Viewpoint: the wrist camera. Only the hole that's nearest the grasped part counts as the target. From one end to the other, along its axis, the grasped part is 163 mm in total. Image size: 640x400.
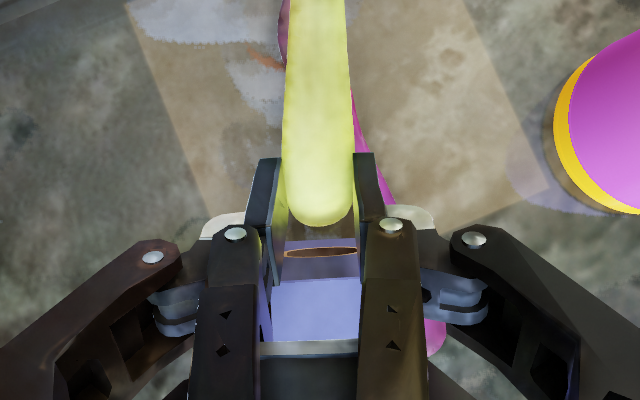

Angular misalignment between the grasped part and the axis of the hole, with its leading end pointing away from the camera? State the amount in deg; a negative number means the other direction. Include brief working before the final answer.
Leading end at (320, 225)
50 mm back along its center line: (315, 80)
If it were straight, that would be at (317, 73)
The difference has a component of 5.2 px nearer to the camera
At about 0.72 px/mm, that's 5.2 / 0.72 = 7.2 mm
Its tail end leans asin(7.2 / 50) = 8° that way, so its leading end points further from the camera
Final answer: 8

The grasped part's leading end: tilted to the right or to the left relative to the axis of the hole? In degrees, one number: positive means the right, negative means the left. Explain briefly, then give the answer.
Leading end at (320, 225)
50 mm back along its center line: (315, 80)
If it were straight, that would be at (317, 73)
The difference has a component of 2.2 px to the left
At about 3.48 px/mm, that's 2.2 / 3.48 = 0.6 mm
Its tail end leans asin(0.6 / 50) = 1° that way, so its leading end points to the right
Final answer: 1
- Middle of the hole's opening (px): (322, 252)
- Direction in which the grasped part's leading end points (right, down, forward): [0.03, 0.84, 0.54]
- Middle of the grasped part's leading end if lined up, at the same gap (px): (321, 224)
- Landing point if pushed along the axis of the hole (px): (321, 252)
